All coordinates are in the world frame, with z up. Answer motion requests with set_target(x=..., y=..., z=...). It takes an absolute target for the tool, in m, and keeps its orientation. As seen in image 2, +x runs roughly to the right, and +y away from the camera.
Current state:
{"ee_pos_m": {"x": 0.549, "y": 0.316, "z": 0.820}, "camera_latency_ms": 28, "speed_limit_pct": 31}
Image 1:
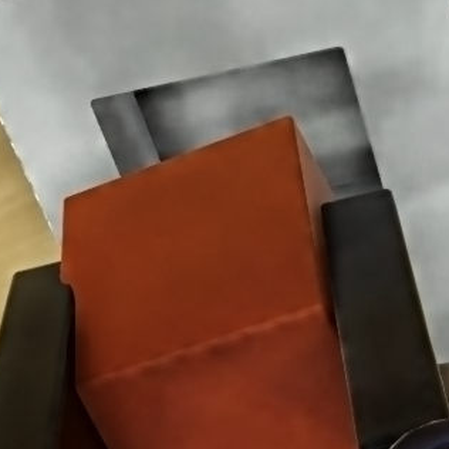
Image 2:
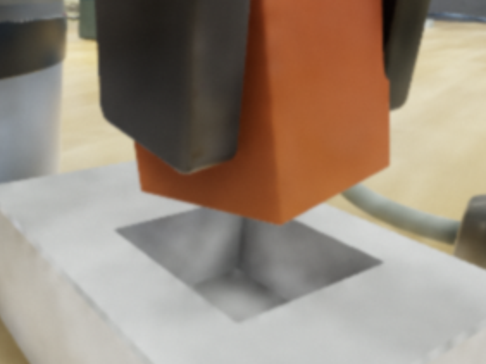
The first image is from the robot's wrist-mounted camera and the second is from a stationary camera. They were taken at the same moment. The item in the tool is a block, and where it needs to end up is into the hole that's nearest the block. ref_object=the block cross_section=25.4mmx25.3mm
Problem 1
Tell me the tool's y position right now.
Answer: 0.316

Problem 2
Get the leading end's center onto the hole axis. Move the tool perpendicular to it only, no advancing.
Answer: set_target(x=0.547, y=0.315, z=0.820)
